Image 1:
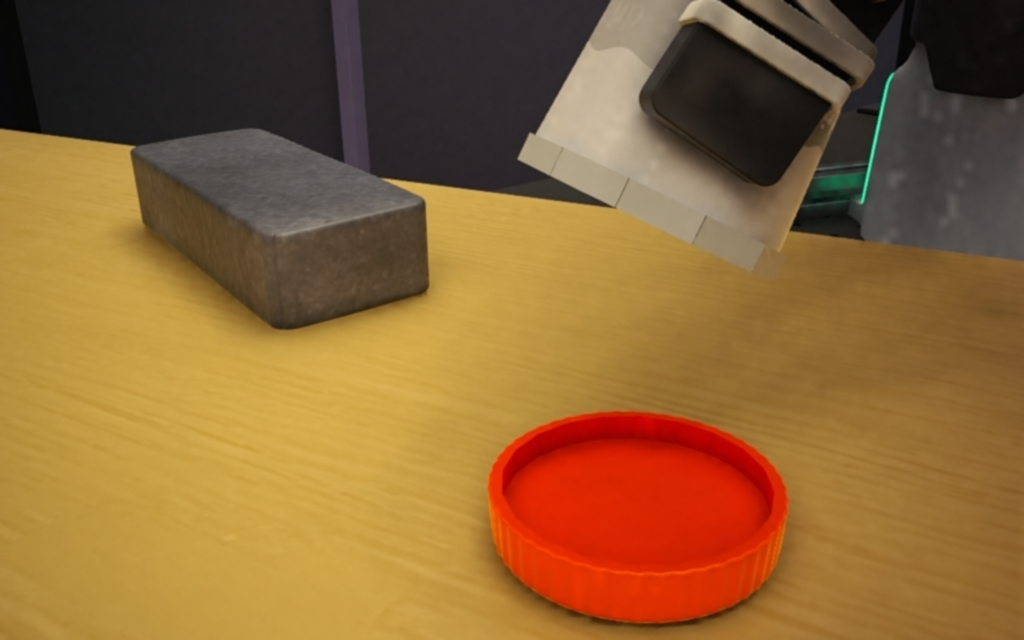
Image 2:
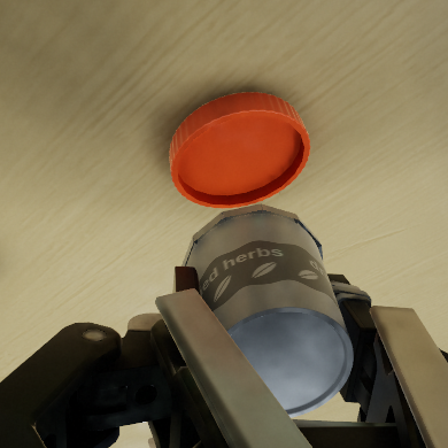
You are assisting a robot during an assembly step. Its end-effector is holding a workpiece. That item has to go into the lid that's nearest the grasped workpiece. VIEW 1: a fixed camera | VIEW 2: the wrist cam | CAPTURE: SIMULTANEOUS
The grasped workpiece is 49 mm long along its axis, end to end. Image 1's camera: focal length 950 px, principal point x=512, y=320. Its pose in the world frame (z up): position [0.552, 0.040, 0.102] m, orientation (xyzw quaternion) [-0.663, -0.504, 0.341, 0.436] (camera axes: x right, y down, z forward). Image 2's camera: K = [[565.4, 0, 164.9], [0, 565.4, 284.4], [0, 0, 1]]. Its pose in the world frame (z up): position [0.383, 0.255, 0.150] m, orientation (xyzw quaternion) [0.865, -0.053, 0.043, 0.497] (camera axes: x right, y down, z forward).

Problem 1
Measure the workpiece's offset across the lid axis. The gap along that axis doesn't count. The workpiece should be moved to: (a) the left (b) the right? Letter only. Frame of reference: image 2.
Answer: b
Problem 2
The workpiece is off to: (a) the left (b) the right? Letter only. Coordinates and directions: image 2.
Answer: a
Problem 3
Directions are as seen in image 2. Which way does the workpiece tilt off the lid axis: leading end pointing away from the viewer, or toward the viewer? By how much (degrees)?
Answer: away, 28.6°
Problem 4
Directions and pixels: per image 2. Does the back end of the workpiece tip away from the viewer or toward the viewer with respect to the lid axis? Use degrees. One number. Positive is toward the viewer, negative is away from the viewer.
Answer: 28.6
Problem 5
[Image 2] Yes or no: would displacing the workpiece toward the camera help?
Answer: No
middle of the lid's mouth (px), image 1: x=635, y=481
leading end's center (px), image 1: x=642, y=219
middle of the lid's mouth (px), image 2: x=240, y=164
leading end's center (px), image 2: x=251, y=268
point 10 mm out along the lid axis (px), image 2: x=246, y=185
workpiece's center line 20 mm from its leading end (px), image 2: x=261, y=302
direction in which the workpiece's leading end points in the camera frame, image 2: [-0.02, -0.52, 0.85]
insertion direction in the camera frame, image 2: [-0.13, -0.86, 0.50]
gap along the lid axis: 45.7 mm
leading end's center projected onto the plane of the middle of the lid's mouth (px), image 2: x=225, y=163
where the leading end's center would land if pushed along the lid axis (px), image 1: x=632, y=463
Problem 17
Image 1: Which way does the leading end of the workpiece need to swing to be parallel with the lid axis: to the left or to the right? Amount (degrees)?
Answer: right, 24.1°
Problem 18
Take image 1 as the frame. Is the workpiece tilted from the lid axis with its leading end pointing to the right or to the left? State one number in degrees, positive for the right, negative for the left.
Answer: -24.1
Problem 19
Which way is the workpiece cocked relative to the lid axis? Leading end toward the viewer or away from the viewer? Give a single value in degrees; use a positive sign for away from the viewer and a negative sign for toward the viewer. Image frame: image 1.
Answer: -15.9
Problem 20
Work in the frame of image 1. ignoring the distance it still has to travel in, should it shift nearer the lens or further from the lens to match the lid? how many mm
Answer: nearer the lens, 5.7 mm
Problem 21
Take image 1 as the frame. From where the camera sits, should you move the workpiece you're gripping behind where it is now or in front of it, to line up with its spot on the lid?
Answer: In front
